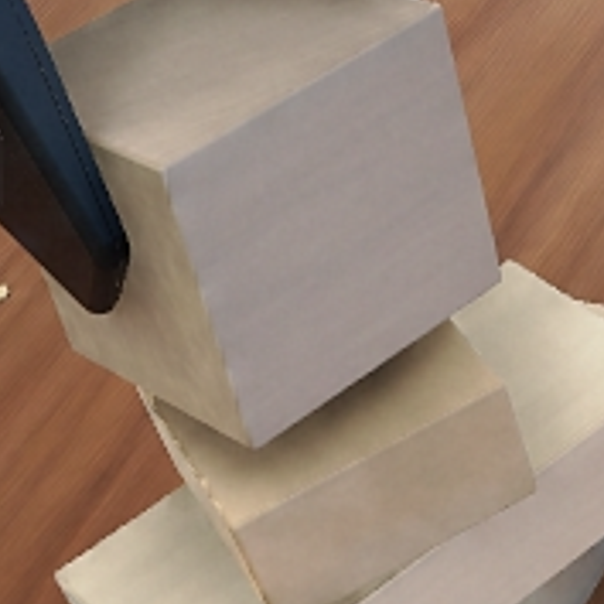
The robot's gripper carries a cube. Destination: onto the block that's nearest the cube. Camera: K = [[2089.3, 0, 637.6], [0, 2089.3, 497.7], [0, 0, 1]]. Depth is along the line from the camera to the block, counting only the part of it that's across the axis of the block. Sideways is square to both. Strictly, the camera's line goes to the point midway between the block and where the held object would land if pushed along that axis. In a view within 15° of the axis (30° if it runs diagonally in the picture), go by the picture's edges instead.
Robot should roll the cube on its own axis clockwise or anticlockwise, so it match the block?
clockwise

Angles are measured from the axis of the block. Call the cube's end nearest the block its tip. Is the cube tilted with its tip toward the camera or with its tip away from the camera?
It's tilted 6° with its tip toward the camera.

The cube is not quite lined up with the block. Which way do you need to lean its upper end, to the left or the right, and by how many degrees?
To the left, 4°
